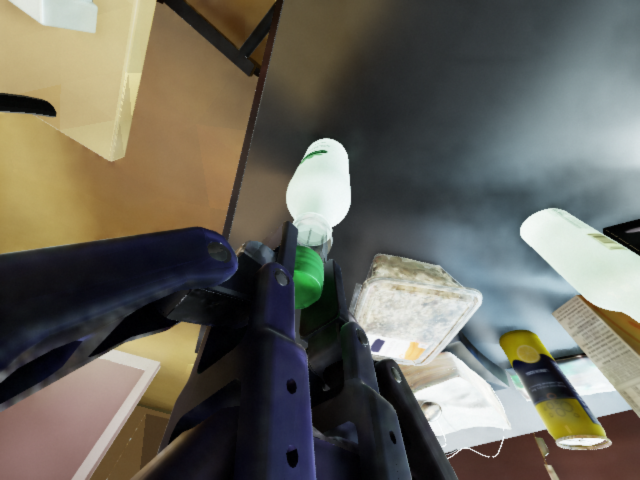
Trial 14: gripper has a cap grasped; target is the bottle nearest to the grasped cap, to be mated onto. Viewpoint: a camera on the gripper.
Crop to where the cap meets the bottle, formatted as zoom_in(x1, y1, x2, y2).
zoom_in(220, 200, 320, 300)
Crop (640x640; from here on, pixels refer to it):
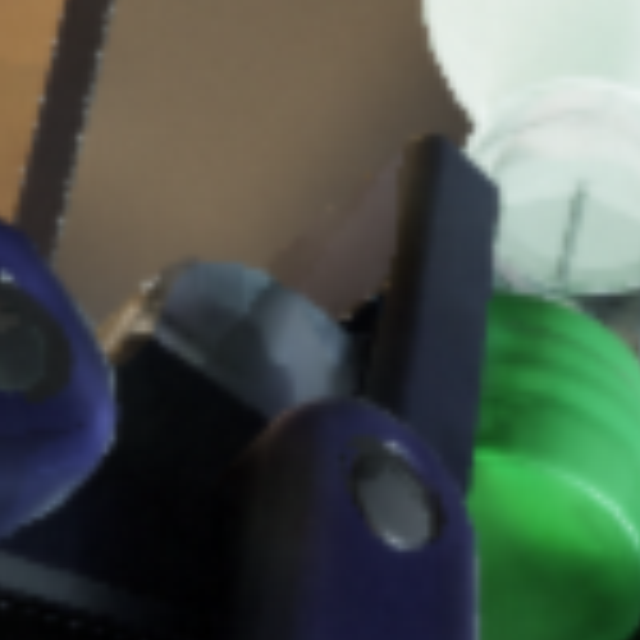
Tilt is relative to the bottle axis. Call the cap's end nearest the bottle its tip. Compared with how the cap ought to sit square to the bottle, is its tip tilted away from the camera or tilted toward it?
Away from the camera
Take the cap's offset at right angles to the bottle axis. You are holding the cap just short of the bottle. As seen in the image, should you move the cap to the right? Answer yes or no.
Yes
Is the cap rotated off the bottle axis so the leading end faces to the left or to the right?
left
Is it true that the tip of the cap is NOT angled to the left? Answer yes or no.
no
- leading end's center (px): [494, 416]
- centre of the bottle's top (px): [548, 384]
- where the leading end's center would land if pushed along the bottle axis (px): [503, 380]
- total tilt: 5°
